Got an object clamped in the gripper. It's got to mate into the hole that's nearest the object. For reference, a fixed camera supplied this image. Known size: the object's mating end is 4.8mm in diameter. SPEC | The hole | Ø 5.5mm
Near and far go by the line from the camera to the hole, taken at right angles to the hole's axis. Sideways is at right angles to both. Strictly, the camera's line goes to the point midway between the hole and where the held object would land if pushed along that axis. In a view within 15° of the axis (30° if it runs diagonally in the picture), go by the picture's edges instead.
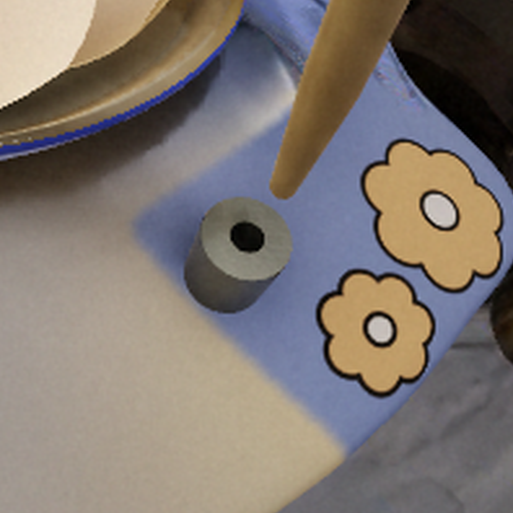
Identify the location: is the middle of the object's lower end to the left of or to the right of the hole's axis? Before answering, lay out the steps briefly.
Leading end at [281, 189], hole at [247, 237]
Gap along the axis ≈ 14.7 mm
Pushed straight in, it lands at [251, 239]
Its miss has a component of 4.5 px to the right
Scale that way ≈ 6.47 px/mm
Offset = 4.5 / 6.47 = 0.7 mm
Answer: right

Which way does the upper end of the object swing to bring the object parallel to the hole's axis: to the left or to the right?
right

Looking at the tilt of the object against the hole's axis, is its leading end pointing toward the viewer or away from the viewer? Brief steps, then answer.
Leading end at [281, 189]
20 mm back along its center line: [326, 94]
If it were straight, that would be at [342, 84]
The difference has a component of 15.2 px toward the viewer
At about 6.21 px/mm, that's 15.2 / 6.21 = 2.4 mm
Its upper end leans asin(2.4 / 20) = 7° that way, so its leading end points away from the viewer
Answer: away
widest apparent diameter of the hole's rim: 36 px
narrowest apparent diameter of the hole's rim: 30 px
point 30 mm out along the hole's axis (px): [320, 111]
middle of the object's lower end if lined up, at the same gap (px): [276, 187]
